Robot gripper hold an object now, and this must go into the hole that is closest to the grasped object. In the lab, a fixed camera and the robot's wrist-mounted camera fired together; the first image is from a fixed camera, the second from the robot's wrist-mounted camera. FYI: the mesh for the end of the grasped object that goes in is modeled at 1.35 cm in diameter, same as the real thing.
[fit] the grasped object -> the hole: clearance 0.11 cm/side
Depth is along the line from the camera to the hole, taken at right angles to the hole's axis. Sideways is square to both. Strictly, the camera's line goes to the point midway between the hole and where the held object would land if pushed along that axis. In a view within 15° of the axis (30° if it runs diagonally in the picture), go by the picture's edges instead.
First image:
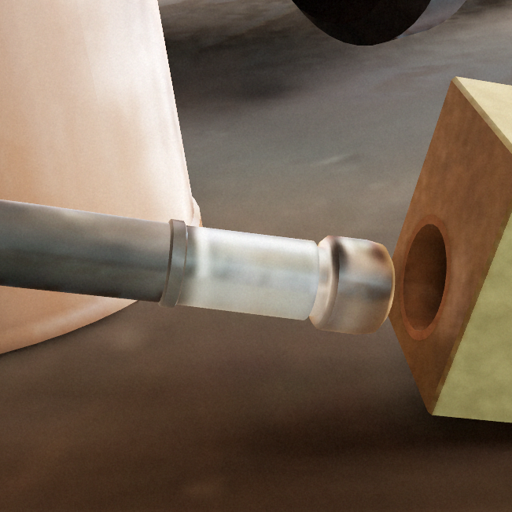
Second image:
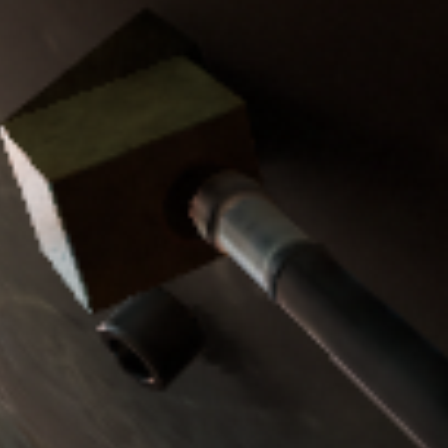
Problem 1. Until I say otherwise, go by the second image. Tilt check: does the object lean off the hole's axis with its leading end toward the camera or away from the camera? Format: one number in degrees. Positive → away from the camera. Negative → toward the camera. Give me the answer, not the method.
0
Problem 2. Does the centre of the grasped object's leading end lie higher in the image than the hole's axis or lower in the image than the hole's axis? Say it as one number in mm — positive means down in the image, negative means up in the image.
-2.4
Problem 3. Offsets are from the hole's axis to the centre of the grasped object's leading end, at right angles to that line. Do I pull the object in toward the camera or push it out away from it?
Push it out away from the camera, 1.8 mm.
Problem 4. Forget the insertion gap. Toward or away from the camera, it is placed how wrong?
Too much toward the camera
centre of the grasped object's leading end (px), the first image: [381, 289]
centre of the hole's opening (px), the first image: [423, 277]
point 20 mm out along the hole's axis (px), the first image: [291, 260]
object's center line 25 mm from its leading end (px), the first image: [210, 268]
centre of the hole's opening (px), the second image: [202, 202]
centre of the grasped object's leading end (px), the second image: [221, 202]
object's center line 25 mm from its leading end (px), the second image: [287, 263]
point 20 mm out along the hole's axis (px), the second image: [251, 248]
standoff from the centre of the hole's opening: 6.8 mm
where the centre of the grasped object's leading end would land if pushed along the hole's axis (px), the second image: [206, 187]
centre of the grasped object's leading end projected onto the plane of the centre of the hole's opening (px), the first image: [426, 294]
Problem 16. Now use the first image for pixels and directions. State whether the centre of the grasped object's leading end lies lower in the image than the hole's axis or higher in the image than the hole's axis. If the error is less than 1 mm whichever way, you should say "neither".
lower
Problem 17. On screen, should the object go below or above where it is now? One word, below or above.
above
